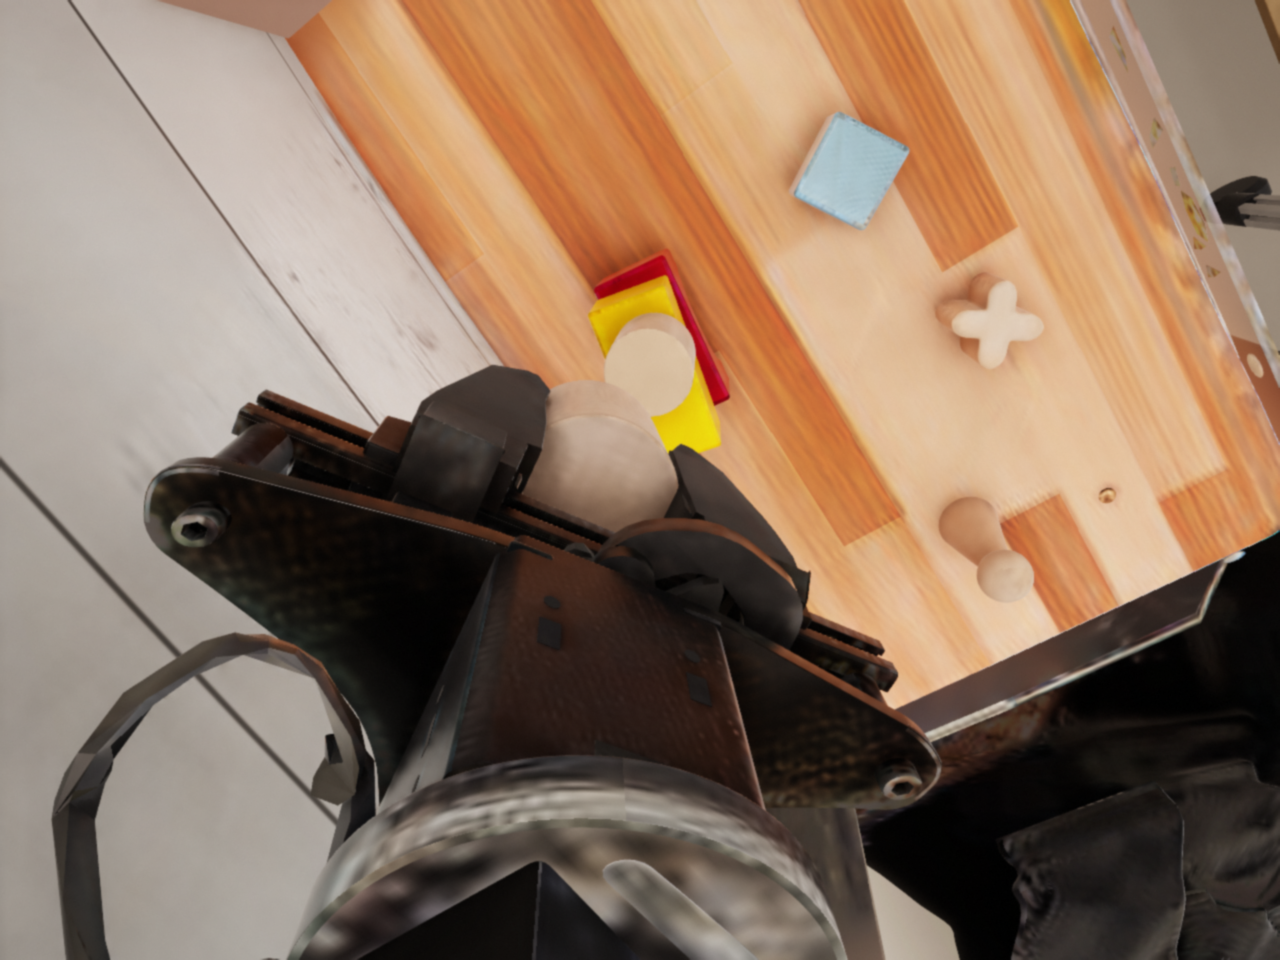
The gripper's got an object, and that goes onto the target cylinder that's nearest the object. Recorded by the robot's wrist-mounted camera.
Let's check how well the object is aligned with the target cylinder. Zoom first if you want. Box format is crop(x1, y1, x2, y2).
crop(440, 180, 830, 570)
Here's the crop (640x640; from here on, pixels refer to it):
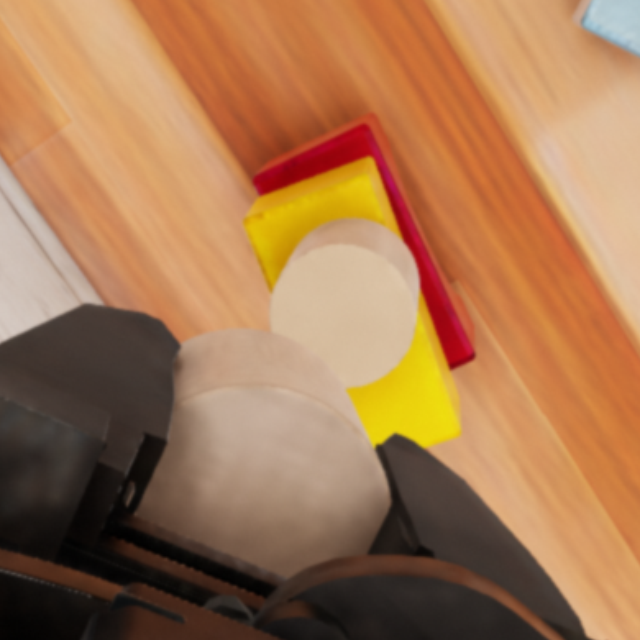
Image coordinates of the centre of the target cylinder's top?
[341, 317]
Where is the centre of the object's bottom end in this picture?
[240, 445]
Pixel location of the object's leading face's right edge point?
[358, 442]
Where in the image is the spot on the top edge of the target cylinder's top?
[342, 242]
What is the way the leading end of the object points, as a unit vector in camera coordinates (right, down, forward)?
[-0.10, -0.30, 0.95]
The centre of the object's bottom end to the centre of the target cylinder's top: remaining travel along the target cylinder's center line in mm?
Unclear when looking along the axis: probably 81 to 108 mm. A look from the side would help.
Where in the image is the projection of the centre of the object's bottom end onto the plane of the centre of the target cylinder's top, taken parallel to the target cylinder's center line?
[315, 275]
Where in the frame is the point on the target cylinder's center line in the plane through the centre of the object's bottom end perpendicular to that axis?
[282, 508]
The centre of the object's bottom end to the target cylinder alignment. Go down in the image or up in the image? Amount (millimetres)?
down, 8.1 mm
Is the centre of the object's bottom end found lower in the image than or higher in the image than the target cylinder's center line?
higher
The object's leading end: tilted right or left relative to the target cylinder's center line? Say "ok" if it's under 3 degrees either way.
left
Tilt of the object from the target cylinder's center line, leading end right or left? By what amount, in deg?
left, 10 degrees
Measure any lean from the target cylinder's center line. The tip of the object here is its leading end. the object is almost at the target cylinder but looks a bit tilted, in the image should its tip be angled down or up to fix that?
its tip should be angled up.
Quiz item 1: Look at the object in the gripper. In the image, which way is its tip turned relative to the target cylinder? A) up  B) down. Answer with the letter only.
B
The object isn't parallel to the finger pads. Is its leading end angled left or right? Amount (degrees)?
left, 1 degree
